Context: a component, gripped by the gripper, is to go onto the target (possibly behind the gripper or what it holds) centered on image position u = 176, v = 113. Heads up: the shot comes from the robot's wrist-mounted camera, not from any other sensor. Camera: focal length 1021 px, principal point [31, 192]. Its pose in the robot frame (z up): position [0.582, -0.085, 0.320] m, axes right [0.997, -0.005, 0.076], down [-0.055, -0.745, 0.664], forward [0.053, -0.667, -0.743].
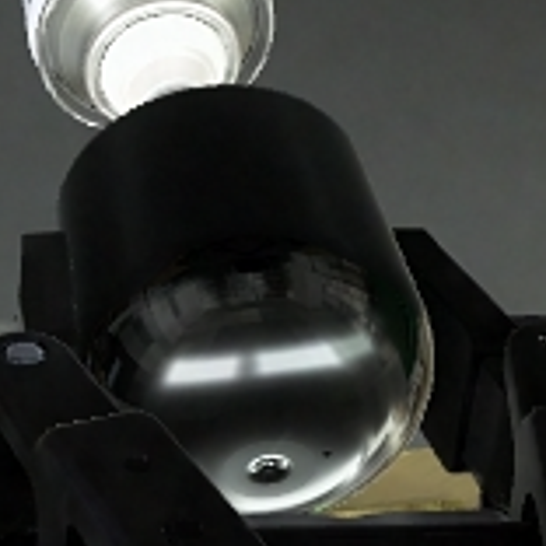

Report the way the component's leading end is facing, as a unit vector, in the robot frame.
[0.06, -0.05, -1.00]
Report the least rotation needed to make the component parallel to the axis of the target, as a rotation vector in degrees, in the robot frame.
[3, 4, 0]
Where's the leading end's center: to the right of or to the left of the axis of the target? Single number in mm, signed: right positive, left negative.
0.5
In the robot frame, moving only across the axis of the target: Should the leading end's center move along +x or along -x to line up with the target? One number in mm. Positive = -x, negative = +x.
0.4
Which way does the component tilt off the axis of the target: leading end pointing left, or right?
Right
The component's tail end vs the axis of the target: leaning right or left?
Left
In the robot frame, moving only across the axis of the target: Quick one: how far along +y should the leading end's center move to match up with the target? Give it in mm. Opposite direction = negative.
-0.2
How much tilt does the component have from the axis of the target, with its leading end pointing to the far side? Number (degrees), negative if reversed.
4
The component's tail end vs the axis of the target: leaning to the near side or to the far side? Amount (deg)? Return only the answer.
Near side, 4°
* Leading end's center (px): [209, 213]
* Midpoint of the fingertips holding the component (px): [214, 275]
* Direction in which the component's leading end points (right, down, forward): [-0.01, -0.63, 0.78]
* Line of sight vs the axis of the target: 39°
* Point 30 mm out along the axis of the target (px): [208, 220]
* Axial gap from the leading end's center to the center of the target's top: 28.5 mm
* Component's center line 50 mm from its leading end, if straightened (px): [285, 464]
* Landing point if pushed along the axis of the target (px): [178, 112]
